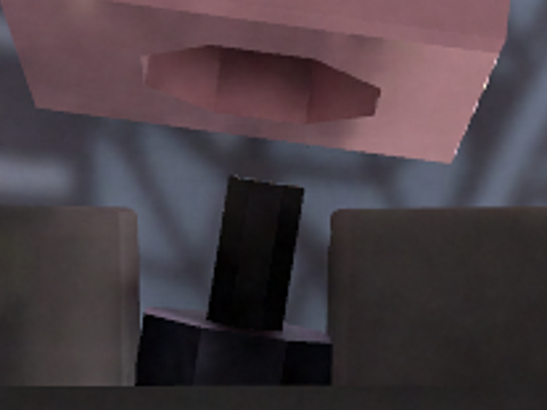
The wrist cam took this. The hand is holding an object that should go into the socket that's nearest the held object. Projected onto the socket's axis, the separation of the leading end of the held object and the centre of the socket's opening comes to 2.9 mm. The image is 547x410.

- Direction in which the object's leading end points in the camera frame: [0.16, -0.99, -0.01]

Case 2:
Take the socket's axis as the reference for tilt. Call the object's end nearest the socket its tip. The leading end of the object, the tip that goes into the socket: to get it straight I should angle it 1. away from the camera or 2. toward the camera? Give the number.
1

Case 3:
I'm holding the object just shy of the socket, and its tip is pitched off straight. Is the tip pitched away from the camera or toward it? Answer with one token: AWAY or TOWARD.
TOWARD
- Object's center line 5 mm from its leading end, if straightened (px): (252, 282)
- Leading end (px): (266, 181)
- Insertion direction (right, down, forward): [0.12, -0.96, 0.24]
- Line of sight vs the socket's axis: 74°
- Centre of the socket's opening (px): (260, 86)

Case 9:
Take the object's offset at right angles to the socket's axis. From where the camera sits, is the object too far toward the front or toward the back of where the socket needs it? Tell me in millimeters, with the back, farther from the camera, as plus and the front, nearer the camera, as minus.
+5.9 mm

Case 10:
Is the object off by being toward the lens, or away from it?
Away from the lens, 5.9 mm.
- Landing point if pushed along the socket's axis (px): (274, 123)
